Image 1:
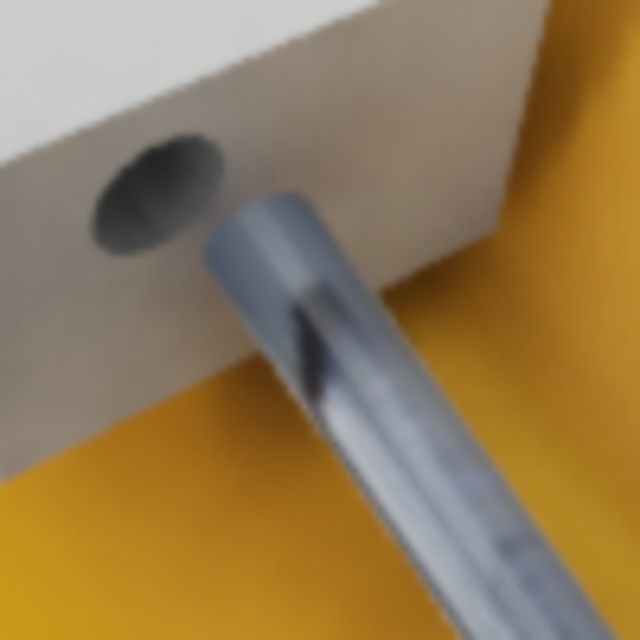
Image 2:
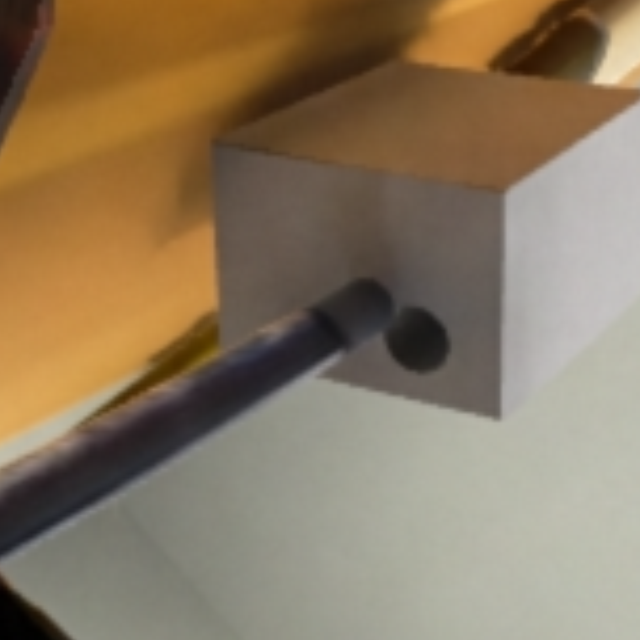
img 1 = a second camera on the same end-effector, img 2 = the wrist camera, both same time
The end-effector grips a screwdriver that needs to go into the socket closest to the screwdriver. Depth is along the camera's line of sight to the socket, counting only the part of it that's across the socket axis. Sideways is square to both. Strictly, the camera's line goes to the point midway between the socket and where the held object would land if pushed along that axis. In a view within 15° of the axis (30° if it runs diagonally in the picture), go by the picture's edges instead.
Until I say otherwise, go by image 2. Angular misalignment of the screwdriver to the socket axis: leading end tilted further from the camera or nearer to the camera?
further

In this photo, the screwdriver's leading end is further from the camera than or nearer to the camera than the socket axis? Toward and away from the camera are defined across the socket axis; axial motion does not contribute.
further

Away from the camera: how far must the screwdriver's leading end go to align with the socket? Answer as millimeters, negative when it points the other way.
-1.4

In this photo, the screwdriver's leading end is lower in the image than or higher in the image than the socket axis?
higher

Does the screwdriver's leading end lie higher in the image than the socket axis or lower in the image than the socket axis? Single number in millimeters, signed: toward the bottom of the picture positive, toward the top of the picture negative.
-6.4
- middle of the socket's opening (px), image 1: (159, 196)
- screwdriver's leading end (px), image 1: (257, 233)
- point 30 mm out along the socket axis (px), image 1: (502, 582)
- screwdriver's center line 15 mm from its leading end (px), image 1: (399, 435)
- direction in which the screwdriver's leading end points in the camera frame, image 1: [-0.57, -0.79, 0.21]
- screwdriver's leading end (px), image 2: (366, 307)
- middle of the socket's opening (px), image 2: (416, 339)
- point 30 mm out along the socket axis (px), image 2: (267, 445)
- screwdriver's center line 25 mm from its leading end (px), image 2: (255, 372)
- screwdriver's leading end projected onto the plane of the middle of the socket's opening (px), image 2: (376, 300)
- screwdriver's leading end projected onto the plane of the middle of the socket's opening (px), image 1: (233, 207)

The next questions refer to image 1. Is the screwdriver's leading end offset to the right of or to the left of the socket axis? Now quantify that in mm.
2.7 mm right

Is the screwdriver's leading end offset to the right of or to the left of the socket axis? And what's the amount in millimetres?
2.7 mm right

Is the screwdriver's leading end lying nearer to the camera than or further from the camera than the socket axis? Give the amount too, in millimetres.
5.9 mm further

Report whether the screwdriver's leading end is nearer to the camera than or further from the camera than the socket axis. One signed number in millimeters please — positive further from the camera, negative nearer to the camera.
5.9
